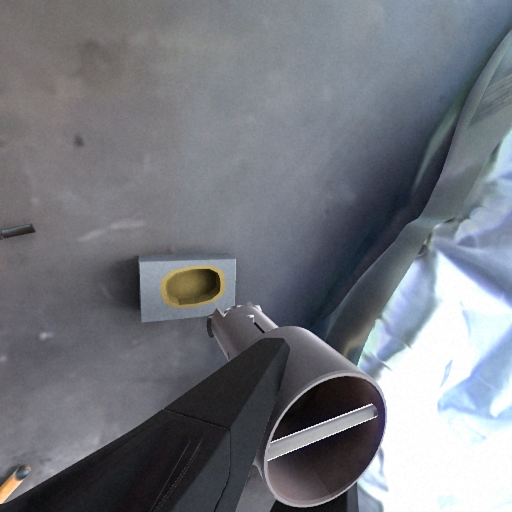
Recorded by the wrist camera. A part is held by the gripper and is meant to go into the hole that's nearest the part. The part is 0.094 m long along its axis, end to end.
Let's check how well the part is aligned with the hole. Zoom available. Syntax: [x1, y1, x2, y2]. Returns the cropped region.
[90, 210, 360, 480]
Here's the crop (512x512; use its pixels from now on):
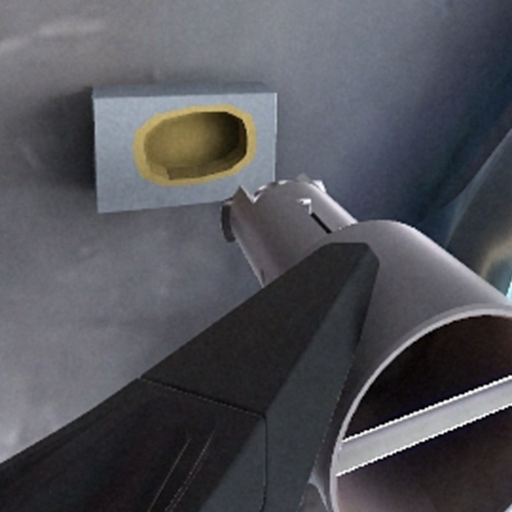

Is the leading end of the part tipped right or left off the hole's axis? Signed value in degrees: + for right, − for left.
-1

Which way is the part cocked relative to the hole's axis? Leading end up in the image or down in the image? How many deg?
Down, 1 degree

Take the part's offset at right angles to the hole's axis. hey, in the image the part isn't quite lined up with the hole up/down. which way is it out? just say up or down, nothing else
down
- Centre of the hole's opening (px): [197, 145]
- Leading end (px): [273, 208]
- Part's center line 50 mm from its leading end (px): [338, 290]
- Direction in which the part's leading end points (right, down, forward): [-0.36, -0.17, 0.92]
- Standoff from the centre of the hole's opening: 28.6 mm
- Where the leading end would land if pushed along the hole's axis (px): [251, 177]
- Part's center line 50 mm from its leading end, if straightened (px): [333, 293]
